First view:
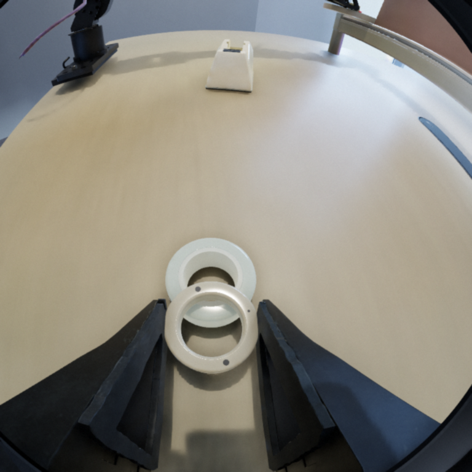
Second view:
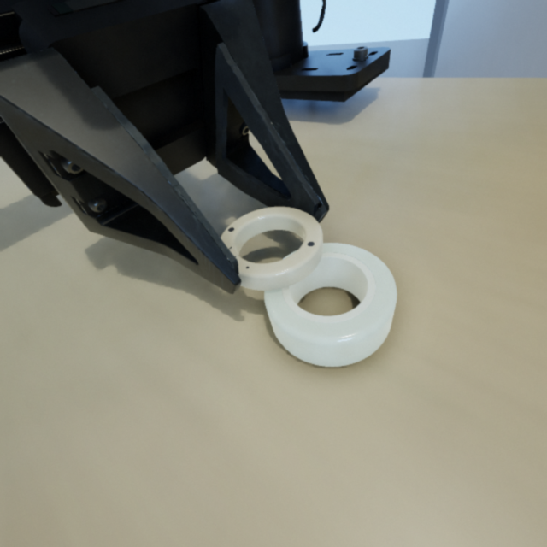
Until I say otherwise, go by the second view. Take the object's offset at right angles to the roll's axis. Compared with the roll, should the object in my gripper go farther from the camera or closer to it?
It should go closer to the camera.
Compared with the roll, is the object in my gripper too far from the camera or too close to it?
It's too far from the camera.
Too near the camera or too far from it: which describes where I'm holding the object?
Too far from it.
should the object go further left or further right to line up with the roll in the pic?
further right
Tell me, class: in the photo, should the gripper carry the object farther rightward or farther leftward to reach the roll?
It should carry it farther rightward.
